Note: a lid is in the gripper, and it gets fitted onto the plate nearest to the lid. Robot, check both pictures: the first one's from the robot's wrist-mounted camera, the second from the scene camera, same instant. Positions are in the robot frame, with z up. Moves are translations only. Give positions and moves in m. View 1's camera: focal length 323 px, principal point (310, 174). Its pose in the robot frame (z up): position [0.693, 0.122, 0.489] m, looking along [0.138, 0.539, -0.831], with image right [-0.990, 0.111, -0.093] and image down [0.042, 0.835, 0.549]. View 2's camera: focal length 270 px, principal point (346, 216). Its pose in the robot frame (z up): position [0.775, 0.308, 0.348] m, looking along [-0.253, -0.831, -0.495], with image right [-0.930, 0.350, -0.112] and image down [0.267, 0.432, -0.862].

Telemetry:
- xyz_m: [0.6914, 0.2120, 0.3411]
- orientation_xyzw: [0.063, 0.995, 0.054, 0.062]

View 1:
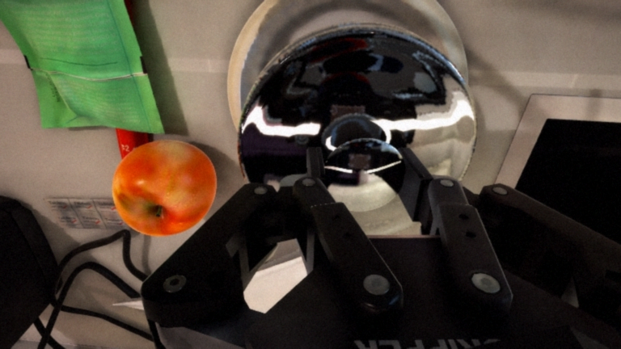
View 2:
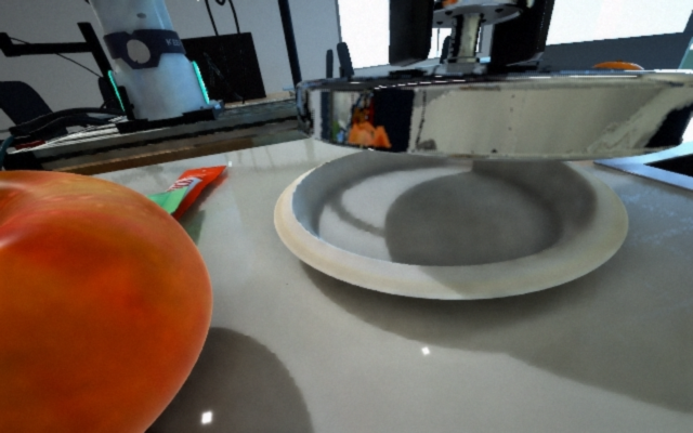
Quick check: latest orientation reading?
[0.063, 0.995, 0.054, 0.062]
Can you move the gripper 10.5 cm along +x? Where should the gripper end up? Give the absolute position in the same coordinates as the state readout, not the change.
[0.7964, 0.2120, 0.3411]
